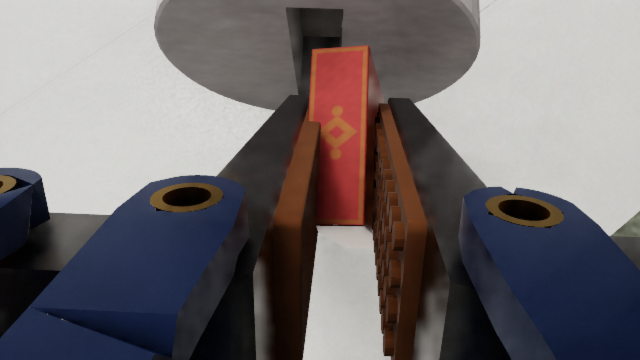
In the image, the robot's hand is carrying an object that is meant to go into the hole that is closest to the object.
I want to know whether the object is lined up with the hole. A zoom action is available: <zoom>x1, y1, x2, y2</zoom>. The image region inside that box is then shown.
<zoom>210, 10, 540, 340</zoom>
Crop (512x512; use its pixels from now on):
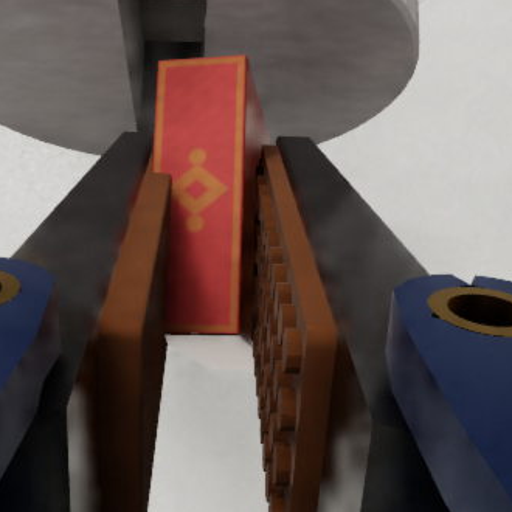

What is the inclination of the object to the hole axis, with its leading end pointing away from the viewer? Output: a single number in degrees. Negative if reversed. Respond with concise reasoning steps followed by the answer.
If it were straight, the object would be seen about 67° from end-on
It's seen about 67° from end-on
Its back end leans 67 - 67 = 0°
Answer: 0

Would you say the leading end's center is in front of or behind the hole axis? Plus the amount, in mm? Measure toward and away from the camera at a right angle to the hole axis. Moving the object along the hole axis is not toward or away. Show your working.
Leading end at (230, 130), hole at (165, 78)
Gap along the axis ≈ 12.5 mm
Pushed straight in, it lands at (232, 49)
Its miss has a component of 30.9 px toward the viewer
Scale that way ≈ 3.23 px/mm
Offset = 30.9 / 3.23 = 9.6 mm
Answer: 9.6 mm in front

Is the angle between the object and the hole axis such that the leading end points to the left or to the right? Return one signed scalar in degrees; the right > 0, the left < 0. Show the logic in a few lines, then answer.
Leading end at (230, 130)
30 mm back along its center line: (223, 343)
If it were straight, that would be at (224, 342)
The difference has a component of 0.6 px to the left
At about 7.6 px/mm, that's 0.6 / 7.6 = 0.1 mm
Its back end leans asin(0.1 / 30) = 0° that way
Answer: 0

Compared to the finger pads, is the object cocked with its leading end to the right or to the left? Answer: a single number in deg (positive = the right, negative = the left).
0

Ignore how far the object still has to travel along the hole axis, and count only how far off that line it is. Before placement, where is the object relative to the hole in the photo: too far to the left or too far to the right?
It's too far to the right.

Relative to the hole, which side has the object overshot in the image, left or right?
Right

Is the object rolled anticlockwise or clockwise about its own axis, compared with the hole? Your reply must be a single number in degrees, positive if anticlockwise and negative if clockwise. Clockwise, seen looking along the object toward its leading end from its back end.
12

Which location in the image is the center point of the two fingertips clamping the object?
(212, 220)

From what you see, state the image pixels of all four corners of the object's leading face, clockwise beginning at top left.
(157, 59), (247, 53), (281, 179), (219, 181)

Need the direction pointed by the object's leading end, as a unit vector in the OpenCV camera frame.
[0.05, -0.97, 0.22]

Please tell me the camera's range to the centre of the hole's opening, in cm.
12.3 cm

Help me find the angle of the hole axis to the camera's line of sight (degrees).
63

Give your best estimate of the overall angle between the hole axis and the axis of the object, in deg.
1
